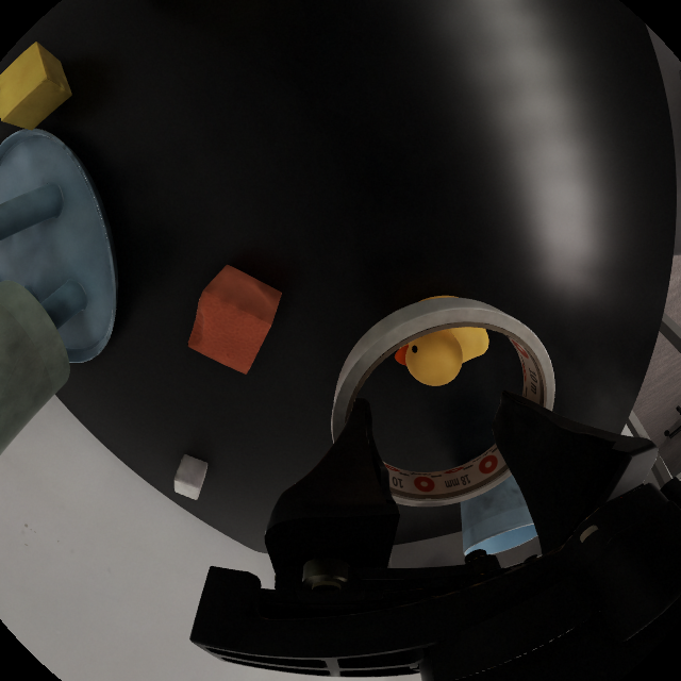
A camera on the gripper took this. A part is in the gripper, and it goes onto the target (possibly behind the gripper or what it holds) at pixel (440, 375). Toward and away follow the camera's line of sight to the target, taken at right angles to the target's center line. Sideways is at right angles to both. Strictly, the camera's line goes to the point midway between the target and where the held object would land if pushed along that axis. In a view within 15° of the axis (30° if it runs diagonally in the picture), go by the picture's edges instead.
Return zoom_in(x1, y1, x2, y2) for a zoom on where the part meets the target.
zoom_in(270, 270, 560, 560)
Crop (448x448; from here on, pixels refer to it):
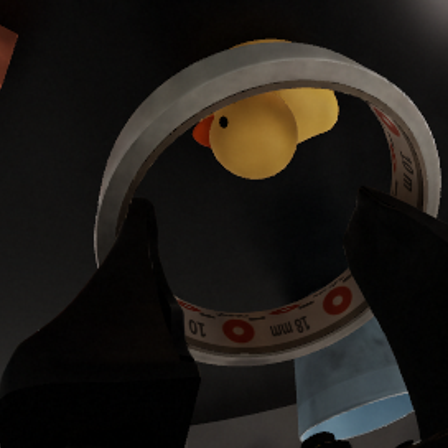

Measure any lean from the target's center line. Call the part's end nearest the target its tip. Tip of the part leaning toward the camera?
No

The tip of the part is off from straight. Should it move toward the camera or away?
toward

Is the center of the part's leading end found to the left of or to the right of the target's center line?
left

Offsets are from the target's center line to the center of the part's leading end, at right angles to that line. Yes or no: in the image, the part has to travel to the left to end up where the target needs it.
No

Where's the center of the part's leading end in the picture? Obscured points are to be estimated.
(265, 206)

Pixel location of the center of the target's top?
(264, 163)

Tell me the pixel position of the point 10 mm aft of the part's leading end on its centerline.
(275, 226)

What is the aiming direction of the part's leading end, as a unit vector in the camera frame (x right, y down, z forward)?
[0.06, -0.32, 0.95]

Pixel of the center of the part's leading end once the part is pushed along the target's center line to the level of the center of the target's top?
(252, 165)

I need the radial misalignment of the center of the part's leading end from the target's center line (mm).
3 mm
